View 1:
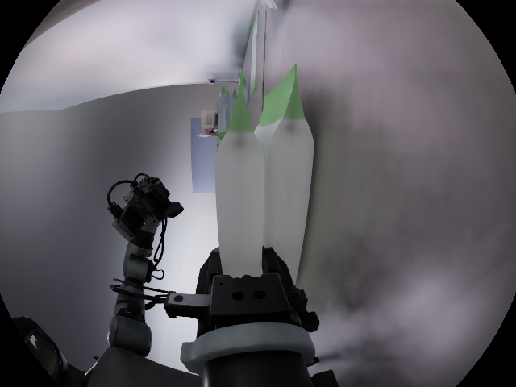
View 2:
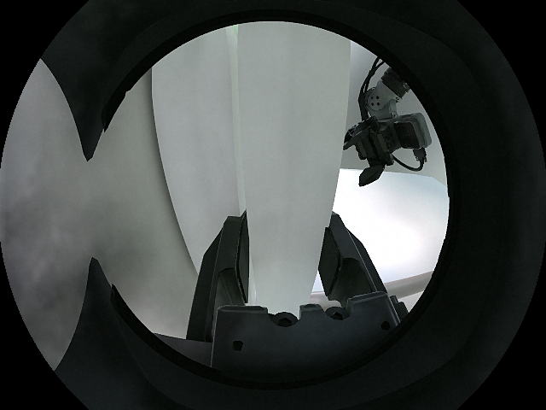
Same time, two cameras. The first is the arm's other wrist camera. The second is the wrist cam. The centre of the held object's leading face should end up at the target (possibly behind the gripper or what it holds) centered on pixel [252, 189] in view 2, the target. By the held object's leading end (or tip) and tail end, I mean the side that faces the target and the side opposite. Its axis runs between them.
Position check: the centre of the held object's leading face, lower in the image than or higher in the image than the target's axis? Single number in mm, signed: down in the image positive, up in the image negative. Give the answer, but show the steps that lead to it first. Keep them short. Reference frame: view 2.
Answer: Leading end at [254, 180], target at [252, 189]
Gap along the axis ≈ 3.2 mm
Pushed straight on, it lands at [250, 180]
Its miss has a component of 8.9 px up in the image
Scale that way ≈ 1.3 px/mm
Offset = 8.9 / 1.3 = 6.8 mm
Final answer: -6.8
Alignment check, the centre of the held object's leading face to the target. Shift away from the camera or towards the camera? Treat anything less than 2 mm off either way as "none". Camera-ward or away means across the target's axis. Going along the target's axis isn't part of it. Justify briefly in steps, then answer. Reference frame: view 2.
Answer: View 2: leading end at [254, 180], target at [252, 189]
View 1: leading end at [253, 234], target at [255, 217]
Let g be the gap along the axis, d the offset away from view 2's camera, and s the offset downward in view 2
s ≈ -6.8 mm
In view 2 it looks 1.7 mm out along the axis: 1.0 g + 0.08 d = 1.7
In view 1 it looks 19.3 mm across the axis (down is positive): -0.78 d - 0.63 s = 19.3
Solving: g = 3.2 mm, d = -19.3 mm
Final answer: away
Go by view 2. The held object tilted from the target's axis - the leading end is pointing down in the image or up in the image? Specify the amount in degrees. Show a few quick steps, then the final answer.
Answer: Leading end at [254, 180]
30 mm back along its center line: [296, 179]
If it were straight, that would be at [296, 180]
The difference has a component of 0.6 px up in the image
At about 1.38 px/mm, that's 0.6 / 1.38 = 0.4 mm
Its tail end leans asin(0.4 / 30) = 1° that way, so its leading end points down in the image
Final answer: down, 1°
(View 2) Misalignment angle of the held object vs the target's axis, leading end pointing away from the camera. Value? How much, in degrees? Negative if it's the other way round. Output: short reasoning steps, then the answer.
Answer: If it were straight, the held object would be seen about 86° from end-on
It's seen about 87° from end-on
Its tail end leans 87 - 86 = 1° away from the camera, so its leading end points towards the camera
Final answer: -1
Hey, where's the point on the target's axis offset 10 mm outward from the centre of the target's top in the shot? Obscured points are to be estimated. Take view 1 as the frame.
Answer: [246, 217]
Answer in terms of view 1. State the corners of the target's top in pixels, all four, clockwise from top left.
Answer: [251, 135], [270, 136], [260, 314], [248, 249]
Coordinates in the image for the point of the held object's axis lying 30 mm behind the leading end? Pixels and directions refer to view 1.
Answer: [226, 235]
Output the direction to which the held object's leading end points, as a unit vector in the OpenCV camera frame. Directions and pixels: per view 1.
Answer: [0.99, -0.01, 0.12]
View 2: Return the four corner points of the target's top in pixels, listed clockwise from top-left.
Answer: [232, 48], [254, 80], [258, 225], [255, 318]
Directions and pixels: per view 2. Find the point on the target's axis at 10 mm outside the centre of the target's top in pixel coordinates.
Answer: [264, 189]
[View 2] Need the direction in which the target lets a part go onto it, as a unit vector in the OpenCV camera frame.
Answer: [-1.00, 0.01, -0.03]
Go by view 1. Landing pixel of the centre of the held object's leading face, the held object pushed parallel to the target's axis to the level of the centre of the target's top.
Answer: [256, 234]
